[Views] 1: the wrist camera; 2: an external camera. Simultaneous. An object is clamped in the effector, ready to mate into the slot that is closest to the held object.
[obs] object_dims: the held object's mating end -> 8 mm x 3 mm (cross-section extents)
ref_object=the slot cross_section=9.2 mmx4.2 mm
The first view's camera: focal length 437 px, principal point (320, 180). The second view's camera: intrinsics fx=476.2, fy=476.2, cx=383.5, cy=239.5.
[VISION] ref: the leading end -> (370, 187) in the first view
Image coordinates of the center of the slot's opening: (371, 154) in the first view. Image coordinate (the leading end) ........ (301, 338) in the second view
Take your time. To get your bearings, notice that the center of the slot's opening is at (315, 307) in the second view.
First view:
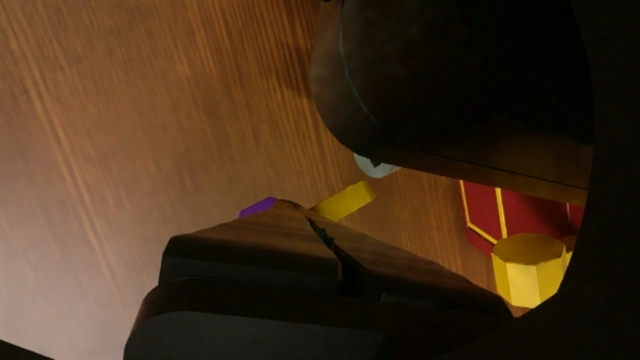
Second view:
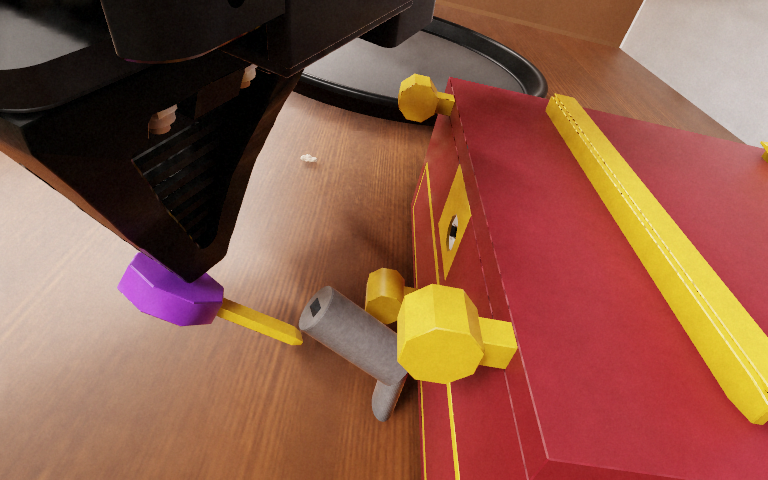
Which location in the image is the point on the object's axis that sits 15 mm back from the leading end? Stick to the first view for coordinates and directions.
(337, 206)
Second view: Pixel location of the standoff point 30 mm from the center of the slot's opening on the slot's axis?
(240, 255)
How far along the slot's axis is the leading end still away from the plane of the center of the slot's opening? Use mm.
0 mm
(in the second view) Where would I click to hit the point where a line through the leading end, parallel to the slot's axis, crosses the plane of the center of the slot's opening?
(302, 339)
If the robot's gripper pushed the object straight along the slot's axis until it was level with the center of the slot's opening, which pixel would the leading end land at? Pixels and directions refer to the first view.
(371, 187)
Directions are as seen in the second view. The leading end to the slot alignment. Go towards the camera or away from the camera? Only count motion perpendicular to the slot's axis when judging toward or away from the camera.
away
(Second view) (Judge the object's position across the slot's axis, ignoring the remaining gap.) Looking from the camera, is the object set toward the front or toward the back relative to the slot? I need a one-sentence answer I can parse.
It is set toward the front.
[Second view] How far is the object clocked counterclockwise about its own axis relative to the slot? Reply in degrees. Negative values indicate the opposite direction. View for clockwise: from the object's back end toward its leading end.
1
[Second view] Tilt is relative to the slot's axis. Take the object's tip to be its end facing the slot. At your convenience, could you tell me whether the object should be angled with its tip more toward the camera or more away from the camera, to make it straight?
Away
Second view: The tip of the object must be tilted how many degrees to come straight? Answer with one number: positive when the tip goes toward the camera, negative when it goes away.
-3°
